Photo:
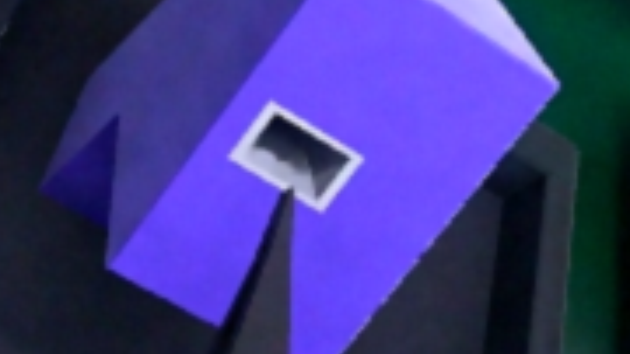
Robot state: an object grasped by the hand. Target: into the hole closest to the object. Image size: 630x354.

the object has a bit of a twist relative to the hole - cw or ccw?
cw

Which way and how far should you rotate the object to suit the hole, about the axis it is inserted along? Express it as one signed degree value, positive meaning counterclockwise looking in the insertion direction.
+13°

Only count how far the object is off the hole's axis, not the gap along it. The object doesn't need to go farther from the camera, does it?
Yes, it does.

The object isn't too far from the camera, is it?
No, it isn't.

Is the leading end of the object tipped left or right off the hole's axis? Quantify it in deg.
Right, 13°

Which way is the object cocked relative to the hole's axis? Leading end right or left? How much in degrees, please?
Right, 13°

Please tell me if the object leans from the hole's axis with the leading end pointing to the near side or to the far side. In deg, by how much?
Near side, 2°

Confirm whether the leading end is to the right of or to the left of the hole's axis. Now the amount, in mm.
Left, 1.7 mm
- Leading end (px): (287, 192)
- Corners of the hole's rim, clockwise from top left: (275, 111), (351, 157), (316, 202), (241, 157)
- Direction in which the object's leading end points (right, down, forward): [0.10, -0.42, 0.90]
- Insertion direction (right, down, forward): [-0.11, -0.36, 0.93]
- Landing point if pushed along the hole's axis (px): (276, 129)
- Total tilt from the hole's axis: 13°
